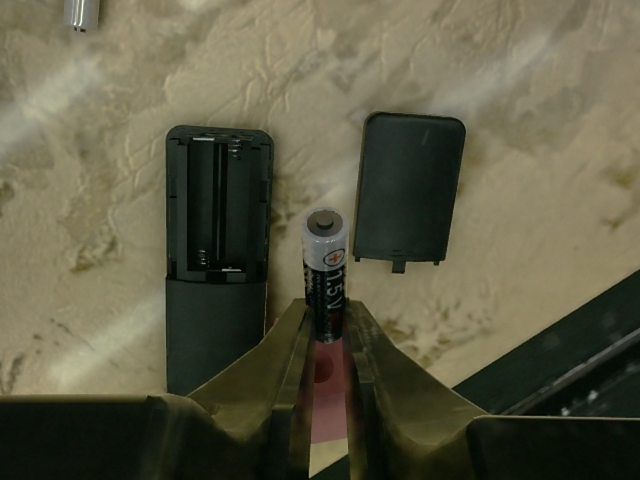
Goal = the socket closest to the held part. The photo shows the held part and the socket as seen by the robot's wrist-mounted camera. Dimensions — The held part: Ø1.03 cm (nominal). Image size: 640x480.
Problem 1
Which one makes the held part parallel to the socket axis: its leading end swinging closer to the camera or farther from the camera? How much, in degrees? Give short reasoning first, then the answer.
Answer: If it were straight, the held part would be seen about 32° from end-on
It's seen about 30° from end-on
Its tail end leans 32 - 30 = 2° closer to the camera, so its leading end points farther from the camera
So: 2 degrees closer
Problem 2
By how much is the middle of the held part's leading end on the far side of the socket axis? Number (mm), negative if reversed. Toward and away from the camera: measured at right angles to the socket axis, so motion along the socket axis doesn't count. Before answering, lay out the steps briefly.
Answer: Leading end at (326, 327), socket at (315, 366)
Gap along the axis ≈ 23.1 mm
Pushed straight in, it lands at (315, 367)
Its miss has a component of 0.9 px closer to the camera
Scale that way ≈ 3.0 px/mm
Offset = 0.9 / 3.0 = 0.3 mm
So: -0.3
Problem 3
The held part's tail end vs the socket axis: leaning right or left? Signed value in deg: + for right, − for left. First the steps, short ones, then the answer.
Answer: Leading end at (326, 327)
30 mm back along its center line: (325, 260)
If it were straight, that would be at (344, 259)
The difference has a component of 18.3 px left
At about 4.38 px/mm, that's 18.3 / 4.38 = 4.2 mm
Its tail end leans asin(4.2 / 30) = 8° that way, so its leading end points right
So: -8
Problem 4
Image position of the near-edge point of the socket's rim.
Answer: (311, 382)
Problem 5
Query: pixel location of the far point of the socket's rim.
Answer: (320, 350)
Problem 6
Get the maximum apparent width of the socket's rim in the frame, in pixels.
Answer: 37
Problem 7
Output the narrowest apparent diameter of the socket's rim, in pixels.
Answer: 33
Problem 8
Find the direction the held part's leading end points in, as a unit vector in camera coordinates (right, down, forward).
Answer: [0.02, 0.63, 0.78]
